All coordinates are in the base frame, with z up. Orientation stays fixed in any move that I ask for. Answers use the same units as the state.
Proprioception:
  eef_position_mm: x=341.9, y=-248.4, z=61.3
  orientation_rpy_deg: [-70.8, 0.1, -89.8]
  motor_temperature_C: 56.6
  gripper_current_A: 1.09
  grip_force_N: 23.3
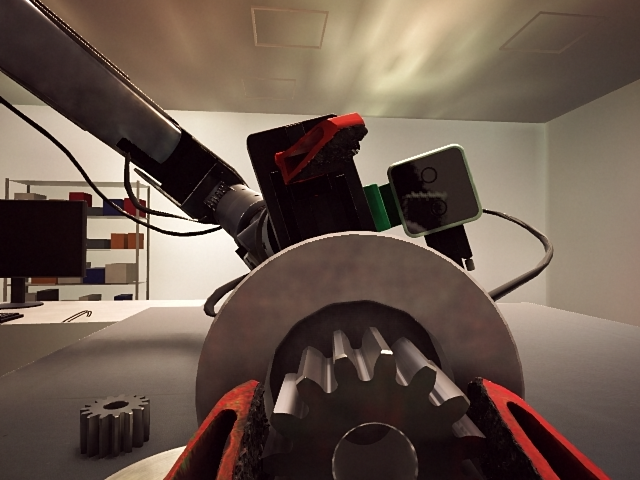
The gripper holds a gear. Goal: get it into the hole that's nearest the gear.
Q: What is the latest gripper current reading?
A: 1.09 A
